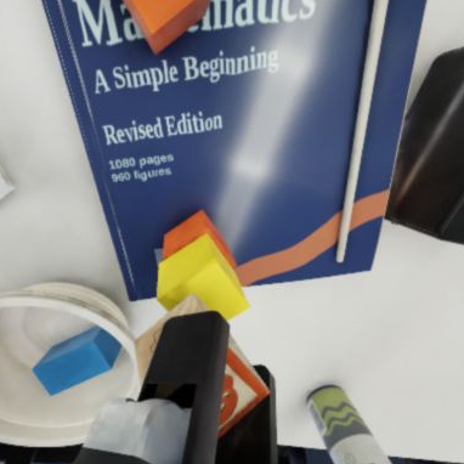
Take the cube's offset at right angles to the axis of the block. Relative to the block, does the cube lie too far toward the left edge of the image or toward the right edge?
It lies too far toward the left edge.

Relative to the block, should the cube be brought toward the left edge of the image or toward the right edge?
It should be brought toward the right edge.

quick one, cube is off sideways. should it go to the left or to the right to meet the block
to the right

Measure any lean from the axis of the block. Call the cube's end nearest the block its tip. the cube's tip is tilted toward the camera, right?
no

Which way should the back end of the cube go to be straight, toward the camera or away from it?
Away from the camera, by 4°.

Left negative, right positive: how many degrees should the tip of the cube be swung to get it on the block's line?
14°

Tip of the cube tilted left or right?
Left

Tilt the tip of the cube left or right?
Right

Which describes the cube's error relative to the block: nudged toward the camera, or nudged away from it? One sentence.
It's nudged away from the camera.

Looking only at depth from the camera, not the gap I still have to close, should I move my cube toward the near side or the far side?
Toward the near side.
